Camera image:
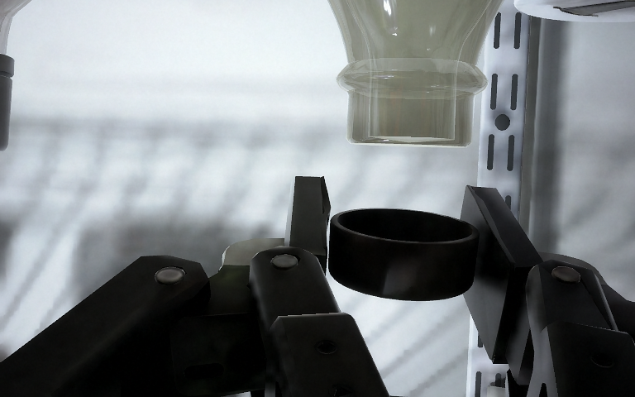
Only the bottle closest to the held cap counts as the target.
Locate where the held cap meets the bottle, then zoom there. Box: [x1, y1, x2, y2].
[340, 80, 560, 300]
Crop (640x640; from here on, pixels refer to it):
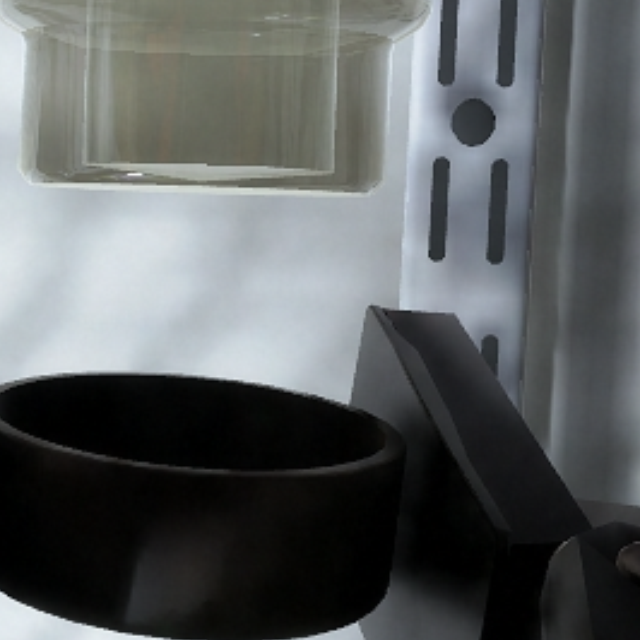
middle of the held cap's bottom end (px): (187, 418)
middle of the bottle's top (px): (199, 190)
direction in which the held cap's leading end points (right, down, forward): [0.06, -0.98, -0.20]
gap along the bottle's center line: 15.8 mm
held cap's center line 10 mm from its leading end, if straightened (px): (181, 560)
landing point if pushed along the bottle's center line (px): (197, 192)
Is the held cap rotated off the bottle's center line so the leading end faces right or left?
right
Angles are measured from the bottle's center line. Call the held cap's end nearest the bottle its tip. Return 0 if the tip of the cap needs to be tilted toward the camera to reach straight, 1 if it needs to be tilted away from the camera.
1
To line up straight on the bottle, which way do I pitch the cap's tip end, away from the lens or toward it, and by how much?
Away from the lens, 8°
